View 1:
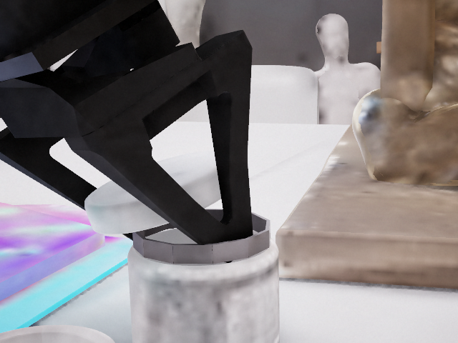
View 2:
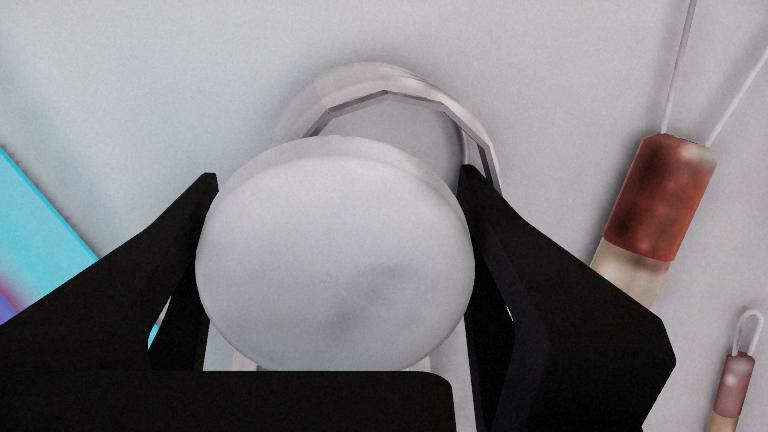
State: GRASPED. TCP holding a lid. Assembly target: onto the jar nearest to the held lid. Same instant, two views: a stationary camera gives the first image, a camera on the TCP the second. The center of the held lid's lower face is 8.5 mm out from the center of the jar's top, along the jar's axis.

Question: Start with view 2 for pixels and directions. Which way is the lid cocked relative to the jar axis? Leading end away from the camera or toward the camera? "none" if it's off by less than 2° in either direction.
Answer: Toward

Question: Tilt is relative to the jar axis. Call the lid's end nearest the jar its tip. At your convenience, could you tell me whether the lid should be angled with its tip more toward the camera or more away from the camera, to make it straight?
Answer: Away

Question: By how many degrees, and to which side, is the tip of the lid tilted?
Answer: 10.2° to the right

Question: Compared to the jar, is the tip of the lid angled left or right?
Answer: Right.

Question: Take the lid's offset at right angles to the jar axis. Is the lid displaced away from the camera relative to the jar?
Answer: Yes
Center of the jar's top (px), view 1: (202, 225)
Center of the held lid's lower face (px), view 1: (165, 201)
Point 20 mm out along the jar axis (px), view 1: (200, 175)
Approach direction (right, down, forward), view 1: [0.03, 0.98, 0.19]
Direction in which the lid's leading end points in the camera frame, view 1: [0.29, 0.93, 0.24]
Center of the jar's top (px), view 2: (392, 209)
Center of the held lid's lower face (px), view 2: (337, 255)
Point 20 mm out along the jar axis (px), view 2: (406, 236)
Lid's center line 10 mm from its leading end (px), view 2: (336, 282)
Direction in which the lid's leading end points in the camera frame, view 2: [-0.03, -0.53, 0.85]
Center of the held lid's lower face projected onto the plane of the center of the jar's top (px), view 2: (334, 243)
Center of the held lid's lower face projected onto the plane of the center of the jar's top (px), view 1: (166, 221)
